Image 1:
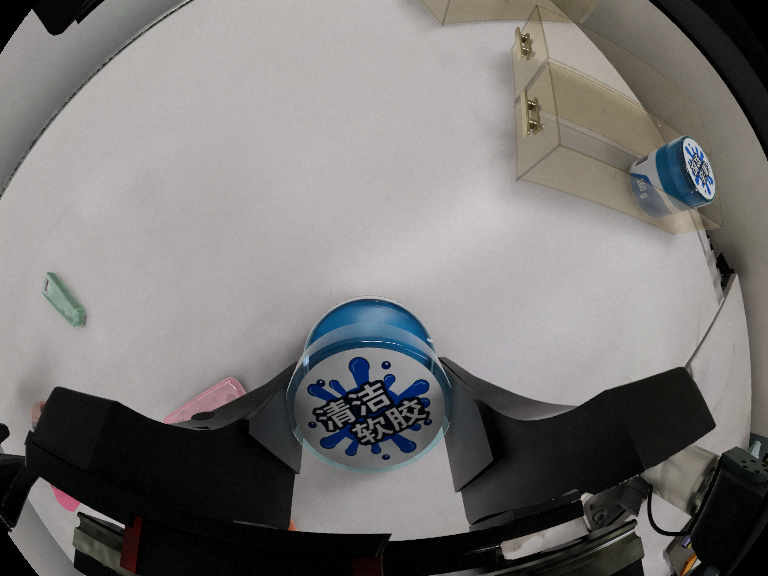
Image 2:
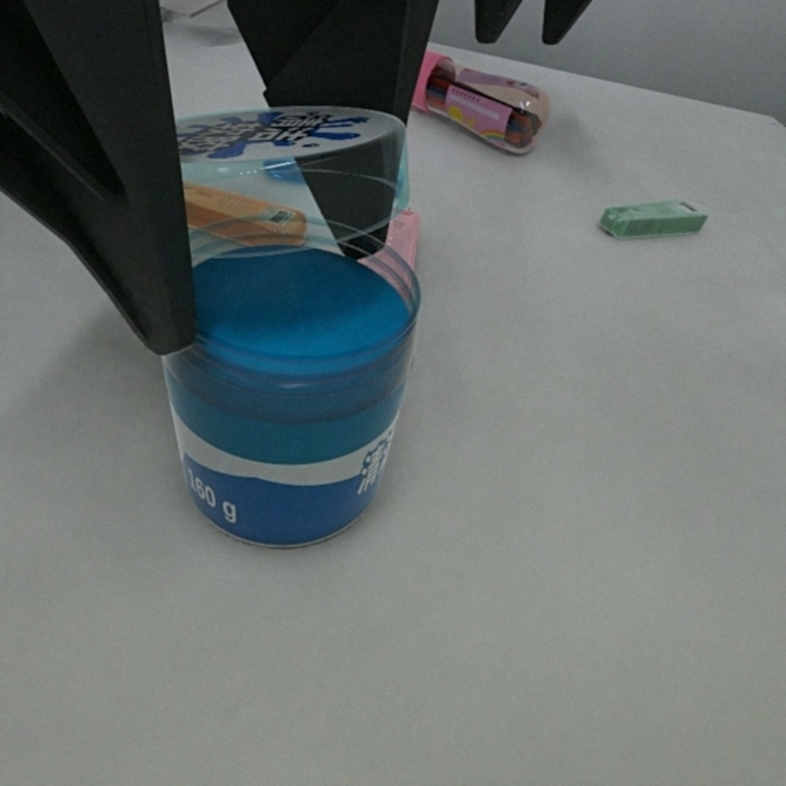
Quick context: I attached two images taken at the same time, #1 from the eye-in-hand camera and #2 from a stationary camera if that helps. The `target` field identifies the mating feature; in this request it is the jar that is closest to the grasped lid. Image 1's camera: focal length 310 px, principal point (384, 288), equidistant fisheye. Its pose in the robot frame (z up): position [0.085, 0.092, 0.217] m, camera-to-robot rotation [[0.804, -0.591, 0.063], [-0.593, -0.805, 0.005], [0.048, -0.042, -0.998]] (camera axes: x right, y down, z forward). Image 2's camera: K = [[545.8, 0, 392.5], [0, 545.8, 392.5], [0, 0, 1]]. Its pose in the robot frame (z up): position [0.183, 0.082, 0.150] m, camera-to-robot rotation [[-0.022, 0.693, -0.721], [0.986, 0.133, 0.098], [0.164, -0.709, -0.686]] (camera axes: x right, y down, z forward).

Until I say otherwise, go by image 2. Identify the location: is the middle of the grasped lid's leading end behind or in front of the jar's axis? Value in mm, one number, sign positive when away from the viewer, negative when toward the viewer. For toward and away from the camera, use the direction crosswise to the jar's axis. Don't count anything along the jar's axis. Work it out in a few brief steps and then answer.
Image 2: leading end at (268, 204), jar at (295, 274)
Image 1: leading end at (369, 395), jar at (369, 366)
Let g be the gap along the axis, d the offset away from image 2's camera, and s the offset to the right in image 2
s ≈ -6.7 mm
In image 2 it looks 15.5 mm out along the axis: 0.84 g + 0.54 d + 0.02 s = 15.5
In image 1 it looks -0.4 mm across the axis (right is positive): -0.71 d - 0.7 s = -0.4
Solving: g = 14.0 mm, d = 7.2 mm
Answer: 7.2

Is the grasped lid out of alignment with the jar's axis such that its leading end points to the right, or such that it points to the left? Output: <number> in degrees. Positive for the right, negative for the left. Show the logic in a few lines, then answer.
Leading end at (268, 204)
10 mm back along its center line: (260, 158)
If it were straight, that would be at (269, 161)
The difference has a component of 8.4 px to the left
At about 4.67 px/mm, that's 8.4 / 4.67 = 1.8 mm
Its back end leans asin(1.8 / 10) = 10° that way, so its leading end points to the right
Answer: 10

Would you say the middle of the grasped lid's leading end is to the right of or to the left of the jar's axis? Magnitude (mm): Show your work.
Leading end at (268, 204), jar at (295, 274)
Gap along the axis ≈ 13.9 mm
Pushed straight on, it lands at (268, 257)
Its miss has a component of 27.6 px to the left
Scale that way ≈ 4.14 px/mm
Offset = 27.6 / 4.14 = 6.7 mm
Answer: Left, 6.7 mm

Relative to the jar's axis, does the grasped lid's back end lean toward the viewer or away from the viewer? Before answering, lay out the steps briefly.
If it were straight, the grasped lid would be seen about 64° from end-on
It's seen about 74° from end-on
Its back end leans 74 - 64 = 10° away from the viewer, so its leading end points toward the viewer
Answer: Away
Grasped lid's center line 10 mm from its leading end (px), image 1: (369, 408)
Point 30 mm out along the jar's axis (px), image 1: (370, 382)
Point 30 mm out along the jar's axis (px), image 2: (301, 149)
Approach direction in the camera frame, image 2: [-0.16, 0.71, 0.69]
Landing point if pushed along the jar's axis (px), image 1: (369, 386)
